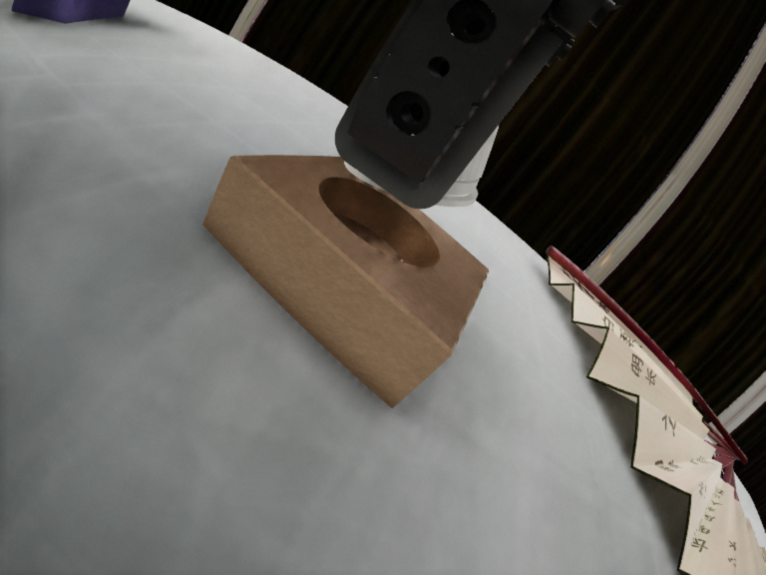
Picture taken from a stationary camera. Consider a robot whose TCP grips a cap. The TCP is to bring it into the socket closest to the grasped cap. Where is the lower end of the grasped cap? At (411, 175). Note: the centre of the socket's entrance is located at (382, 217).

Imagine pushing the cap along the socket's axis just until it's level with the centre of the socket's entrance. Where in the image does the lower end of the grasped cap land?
(381, 216)
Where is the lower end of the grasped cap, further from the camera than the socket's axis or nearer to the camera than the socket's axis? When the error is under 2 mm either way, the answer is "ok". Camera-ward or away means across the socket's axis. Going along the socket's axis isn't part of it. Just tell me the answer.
ok
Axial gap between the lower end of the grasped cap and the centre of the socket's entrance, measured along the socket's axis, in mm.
12 mm
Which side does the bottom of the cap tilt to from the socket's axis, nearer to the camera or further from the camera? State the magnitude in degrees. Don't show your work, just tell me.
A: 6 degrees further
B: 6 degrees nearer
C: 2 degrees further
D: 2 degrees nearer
A
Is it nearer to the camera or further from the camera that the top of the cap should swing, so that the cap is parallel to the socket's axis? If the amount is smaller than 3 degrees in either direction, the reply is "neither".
further
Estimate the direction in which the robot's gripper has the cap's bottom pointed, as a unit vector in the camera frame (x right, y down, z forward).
[-0.25, 0.79, 0.57]
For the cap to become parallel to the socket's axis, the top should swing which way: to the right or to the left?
right
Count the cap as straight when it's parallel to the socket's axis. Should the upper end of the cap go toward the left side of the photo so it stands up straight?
No
